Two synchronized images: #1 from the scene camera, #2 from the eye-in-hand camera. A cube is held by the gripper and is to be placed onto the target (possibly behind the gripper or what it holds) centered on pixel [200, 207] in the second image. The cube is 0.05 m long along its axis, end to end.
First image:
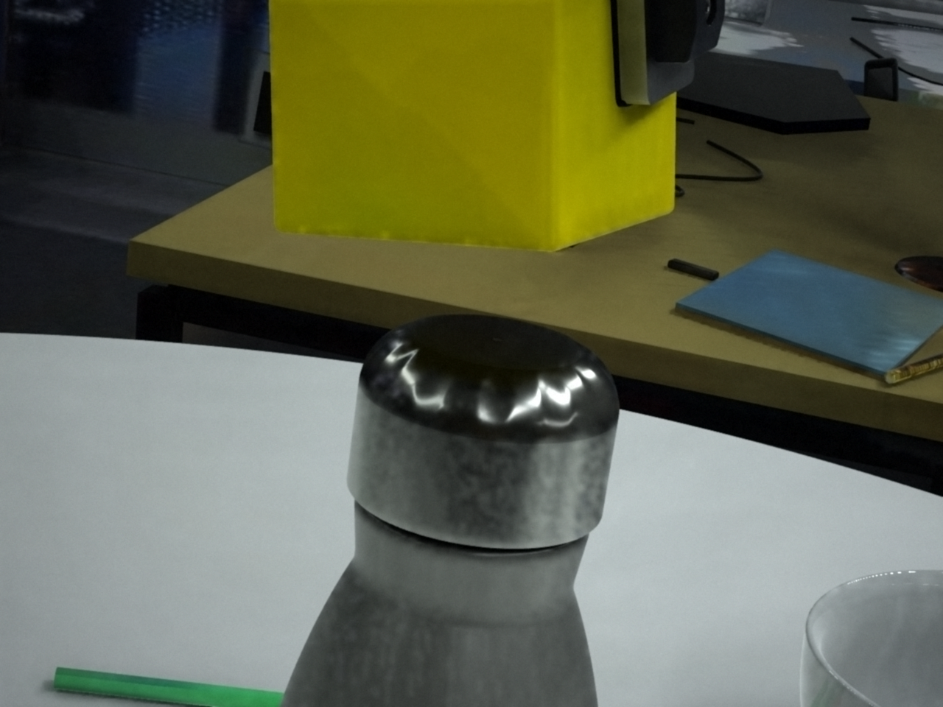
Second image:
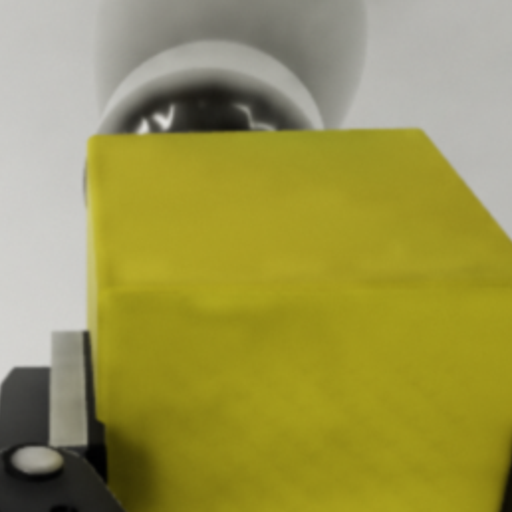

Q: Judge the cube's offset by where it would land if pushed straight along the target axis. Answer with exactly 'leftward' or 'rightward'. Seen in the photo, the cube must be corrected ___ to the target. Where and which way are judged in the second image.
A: leftward

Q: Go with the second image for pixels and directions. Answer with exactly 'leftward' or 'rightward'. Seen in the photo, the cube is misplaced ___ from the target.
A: rightward

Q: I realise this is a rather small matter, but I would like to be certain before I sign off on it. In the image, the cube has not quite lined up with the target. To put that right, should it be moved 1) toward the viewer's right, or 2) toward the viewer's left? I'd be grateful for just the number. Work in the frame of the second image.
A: 2

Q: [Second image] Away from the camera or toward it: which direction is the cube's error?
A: Away from the camera.

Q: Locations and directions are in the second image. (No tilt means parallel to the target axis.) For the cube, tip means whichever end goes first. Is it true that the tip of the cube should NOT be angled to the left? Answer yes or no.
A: yes

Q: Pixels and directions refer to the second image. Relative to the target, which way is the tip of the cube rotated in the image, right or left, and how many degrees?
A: Left, 9.9 degrees

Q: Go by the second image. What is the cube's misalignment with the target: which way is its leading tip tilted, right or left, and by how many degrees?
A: Left, 9.9 degrees
